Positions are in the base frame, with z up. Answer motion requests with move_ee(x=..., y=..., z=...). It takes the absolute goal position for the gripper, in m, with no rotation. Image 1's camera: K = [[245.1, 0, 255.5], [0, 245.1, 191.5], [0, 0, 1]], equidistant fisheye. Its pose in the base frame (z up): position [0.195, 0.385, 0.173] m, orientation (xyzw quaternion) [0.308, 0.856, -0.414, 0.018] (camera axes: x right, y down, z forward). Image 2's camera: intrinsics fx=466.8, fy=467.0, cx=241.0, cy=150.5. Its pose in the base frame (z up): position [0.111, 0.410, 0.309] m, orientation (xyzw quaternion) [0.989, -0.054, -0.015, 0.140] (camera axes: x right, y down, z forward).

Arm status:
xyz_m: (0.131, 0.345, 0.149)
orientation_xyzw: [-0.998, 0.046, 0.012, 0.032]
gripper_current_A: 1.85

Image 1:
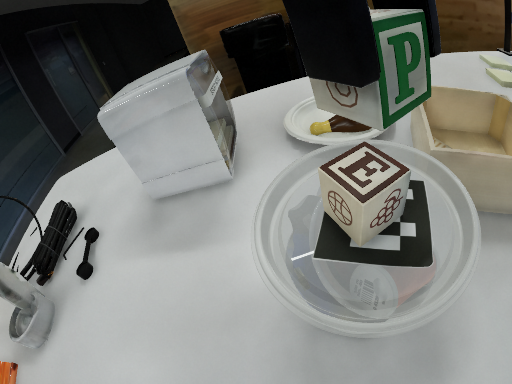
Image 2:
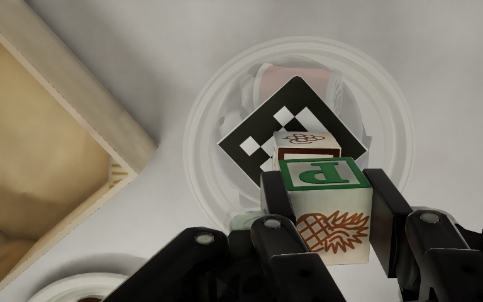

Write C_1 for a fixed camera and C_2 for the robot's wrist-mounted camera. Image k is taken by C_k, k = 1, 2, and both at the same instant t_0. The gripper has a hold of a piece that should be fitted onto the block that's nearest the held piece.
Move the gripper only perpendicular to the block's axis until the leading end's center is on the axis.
move_ee(x=0.132, y=0.340, z=0.149)
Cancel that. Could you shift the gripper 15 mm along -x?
move_ee(x=0.116, y=0.345, z=0.149)
